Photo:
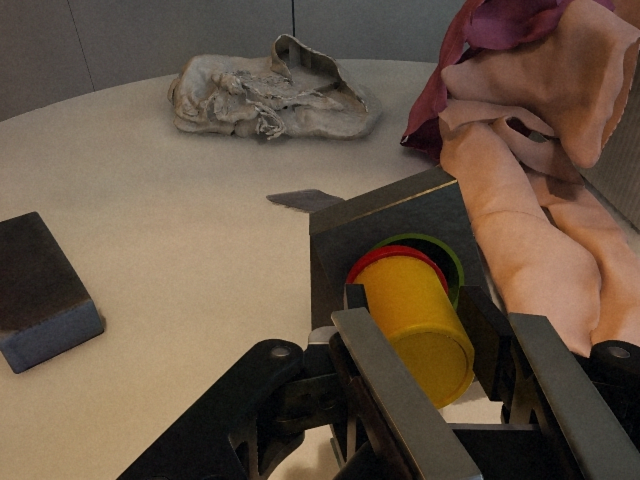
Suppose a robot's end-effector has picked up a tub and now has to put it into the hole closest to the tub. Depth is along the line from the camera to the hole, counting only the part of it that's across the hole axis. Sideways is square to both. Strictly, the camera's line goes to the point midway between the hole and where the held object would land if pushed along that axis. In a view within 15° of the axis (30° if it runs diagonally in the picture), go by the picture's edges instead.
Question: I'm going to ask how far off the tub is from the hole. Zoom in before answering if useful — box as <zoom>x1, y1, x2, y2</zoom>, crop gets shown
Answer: <zoom>310, 150, 540, 380</zoom>
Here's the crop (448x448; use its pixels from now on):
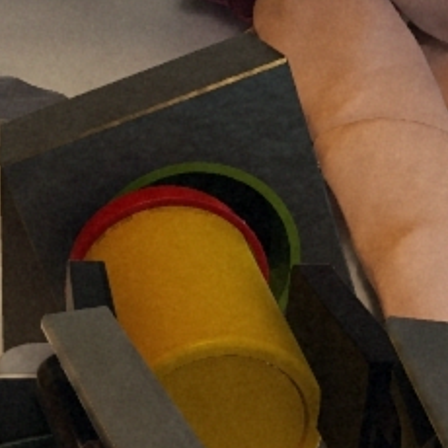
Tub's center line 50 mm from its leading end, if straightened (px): (207, 391)
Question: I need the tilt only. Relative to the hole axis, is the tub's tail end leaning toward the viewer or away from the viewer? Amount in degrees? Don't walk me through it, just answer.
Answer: Away, 4°
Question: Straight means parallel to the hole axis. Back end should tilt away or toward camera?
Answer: toward
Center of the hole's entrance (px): (191, 266)
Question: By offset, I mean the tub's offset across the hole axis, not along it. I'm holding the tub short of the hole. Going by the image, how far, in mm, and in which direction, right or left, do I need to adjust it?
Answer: 6.8 mm, right
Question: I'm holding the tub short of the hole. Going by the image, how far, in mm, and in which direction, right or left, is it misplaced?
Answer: 6.8 mm, left
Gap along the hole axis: 1.9 mm
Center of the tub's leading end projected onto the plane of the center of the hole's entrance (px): (158, 266)
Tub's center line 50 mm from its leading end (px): (210, 406)
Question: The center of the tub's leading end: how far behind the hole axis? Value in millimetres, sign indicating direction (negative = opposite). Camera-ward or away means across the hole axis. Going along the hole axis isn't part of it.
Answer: -3.1
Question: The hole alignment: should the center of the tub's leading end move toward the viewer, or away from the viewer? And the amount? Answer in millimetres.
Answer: Away, 3.1 mm
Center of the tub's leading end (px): (159, 269)
